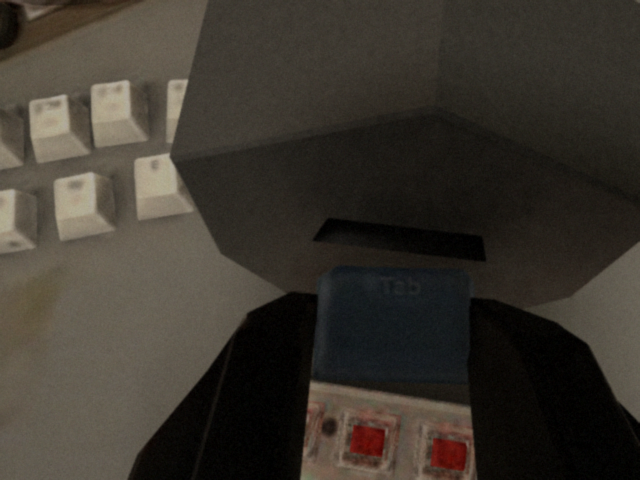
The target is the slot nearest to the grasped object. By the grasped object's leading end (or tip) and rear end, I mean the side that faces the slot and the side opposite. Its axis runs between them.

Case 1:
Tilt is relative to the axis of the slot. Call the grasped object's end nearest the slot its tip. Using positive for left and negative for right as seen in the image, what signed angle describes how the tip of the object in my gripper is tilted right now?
5.8°
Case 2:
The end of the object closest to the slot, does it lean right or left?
It leans left.
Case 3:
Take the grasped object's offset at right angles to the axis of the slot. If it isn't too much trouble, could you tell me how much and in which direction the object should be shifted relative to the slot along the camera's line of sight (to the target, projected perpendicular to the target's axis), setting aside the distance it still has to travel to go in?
6.5 mm toward the camera
